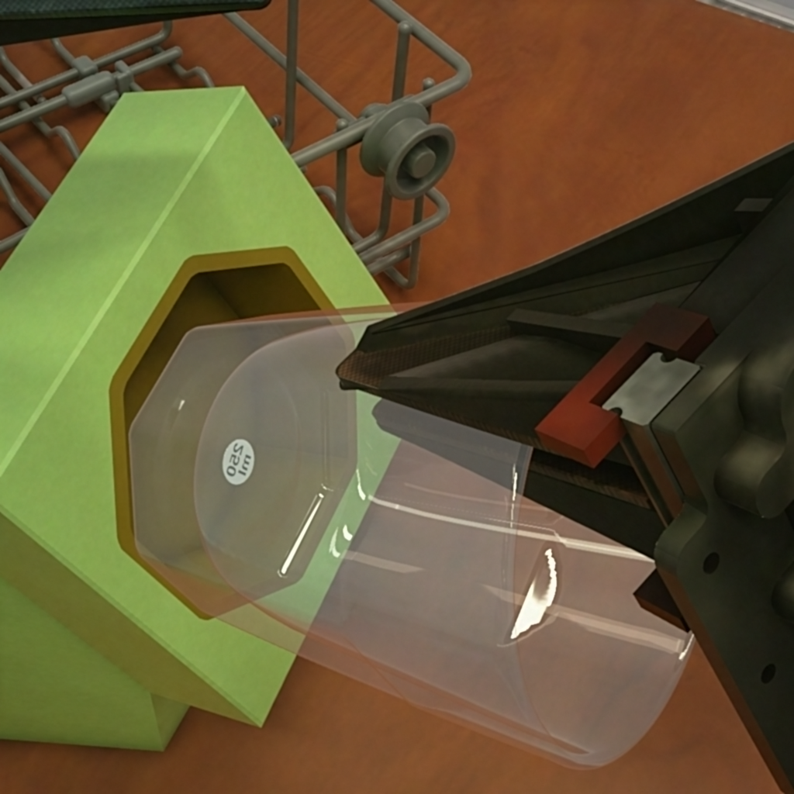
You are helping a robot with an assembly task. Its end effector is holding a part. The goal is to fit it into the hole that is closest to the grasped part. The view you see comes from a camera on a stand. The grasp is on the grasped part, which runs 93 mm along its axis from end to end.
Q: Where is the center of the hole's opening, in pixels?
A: [248, 430]
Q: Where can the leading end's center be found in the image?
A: [232, 460]
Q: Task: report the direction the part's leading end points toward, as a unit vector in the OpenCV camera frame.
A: [-0.81, -0.09, 0.58]
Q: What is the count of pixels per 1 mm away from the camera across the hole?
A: 3.0
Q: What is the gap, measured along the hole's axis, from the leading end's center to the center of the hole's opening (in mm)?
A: 5.0 mm
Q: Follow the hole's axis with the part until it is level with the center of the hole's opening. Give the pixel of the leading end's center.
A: [214, 458]
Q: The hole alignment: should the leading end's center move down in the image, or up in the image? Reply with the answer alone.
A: up
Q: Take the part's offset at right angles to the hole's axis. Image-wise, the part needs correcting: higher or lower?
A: Higher
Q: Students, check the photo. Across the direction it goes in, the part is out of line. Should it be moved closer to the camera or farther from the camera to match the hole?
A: Farther
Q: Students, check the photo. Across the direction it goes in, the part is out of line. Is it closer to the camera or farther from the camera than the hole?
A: Closer
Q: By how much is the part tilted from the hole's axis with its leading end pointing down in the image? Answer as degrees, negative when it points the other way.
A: 0
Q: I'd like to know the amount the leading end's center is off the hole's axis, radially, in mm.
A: 11.7 mm
